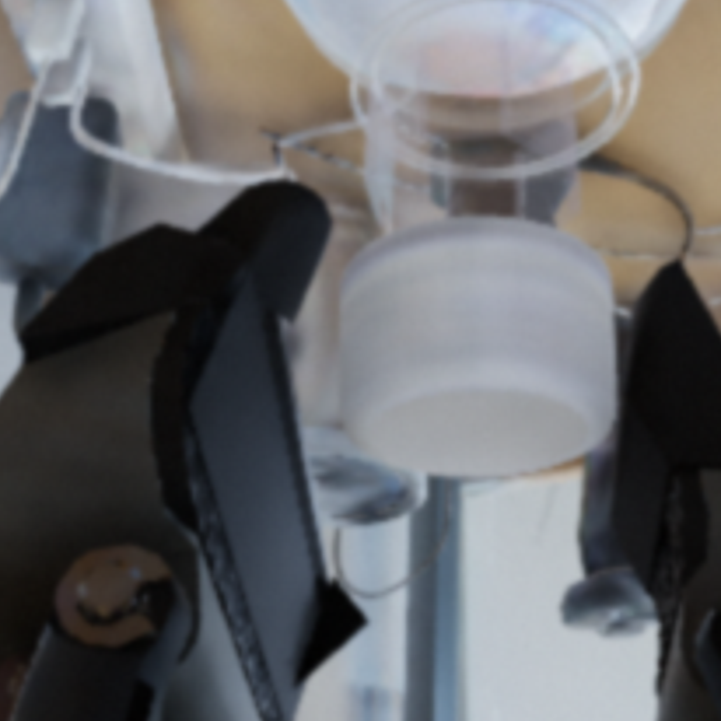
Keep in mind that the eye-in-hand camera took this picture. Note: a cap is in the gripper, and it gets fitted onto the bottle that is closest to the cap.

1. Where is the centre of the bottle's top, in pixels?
[474, 196]

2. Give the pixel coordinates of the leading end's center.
[476, 288]

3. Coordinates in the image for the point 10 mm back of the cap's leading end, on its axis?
[477, 370]

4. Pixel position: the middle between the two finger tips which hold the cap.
[476, 323]

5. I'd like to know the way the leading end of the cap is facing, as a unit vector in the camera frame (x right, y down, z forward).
[-0.03, -0.87, 0.49]

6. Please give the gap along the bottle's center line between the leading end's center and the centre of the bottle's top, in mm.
7.4

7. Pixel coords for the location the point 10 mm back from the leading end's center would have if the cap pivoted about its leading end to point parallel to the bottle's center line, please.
[477, 369]

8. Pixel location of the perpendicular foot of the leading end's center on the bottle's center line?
[475, 253]

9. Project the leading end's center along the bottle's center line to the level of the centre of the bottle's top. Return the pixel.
[475, 232]

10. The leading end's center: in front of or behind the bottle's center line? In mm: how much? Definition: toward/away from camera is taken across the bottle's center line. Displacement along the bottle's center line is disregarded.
7.1 mm behind

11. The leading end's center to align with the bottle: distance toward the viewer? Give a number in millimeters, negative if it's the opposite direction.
7.1

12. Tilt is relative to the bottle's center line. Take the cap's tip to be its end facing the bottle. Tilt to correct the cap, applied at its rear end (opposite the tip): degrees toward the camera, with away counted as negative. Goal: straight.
2°

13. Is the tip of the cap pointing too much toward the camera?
Yes

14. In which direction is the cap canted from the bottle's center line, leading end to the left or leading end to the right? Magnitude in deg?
0 degrees
